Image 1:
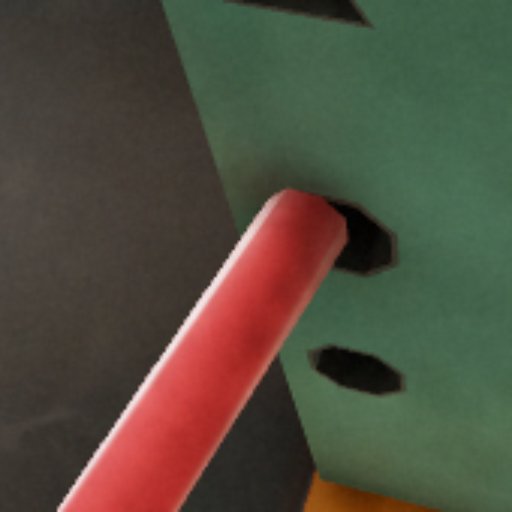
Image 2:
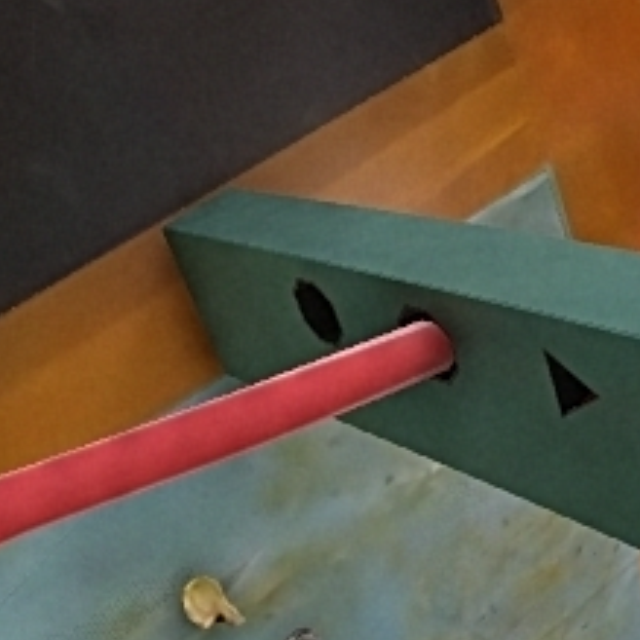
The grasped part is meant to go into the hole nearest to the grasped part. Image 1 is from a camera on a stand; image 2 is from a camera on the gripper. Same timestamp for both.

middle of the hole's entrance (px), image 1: (334, 236)
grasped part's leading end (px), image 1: (310, 216)
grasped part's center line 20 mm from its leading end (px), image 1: (221, 373)
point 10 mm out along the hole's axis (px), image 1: (307, 314)
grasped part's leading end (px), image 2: (437, 343)
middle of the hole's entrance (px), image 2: (427, 344)
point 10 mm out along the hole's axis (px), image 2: (384, 374)
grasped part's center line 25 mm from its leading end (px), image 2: (317, 401)
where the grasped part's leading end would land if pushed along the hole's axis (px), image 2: (442, 340)
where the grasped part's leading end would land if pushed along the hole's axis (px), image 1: (313, 207)
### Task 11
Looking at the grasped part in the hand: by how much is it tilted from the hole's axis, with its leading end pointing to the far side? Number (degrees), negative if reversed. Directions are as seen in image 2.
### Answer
5
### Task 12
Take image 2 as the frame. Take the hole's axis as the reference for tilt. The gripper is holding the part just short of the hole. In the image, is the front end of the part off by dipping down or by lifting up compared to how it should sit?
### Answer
down
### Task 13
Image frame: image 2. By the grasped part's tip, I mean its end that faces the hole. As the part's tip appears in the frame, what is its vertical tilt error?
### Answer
Tip tilted down
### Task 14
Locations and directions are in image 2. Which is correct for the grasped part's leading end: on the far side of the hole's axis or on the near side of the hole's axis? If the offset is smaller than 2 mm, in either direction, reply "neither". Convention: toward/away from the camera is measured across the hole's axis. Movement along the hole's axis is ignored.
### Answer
near side
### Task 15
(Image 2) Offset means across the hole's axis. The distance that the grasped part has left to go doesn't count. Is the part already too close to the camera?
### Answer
Yes
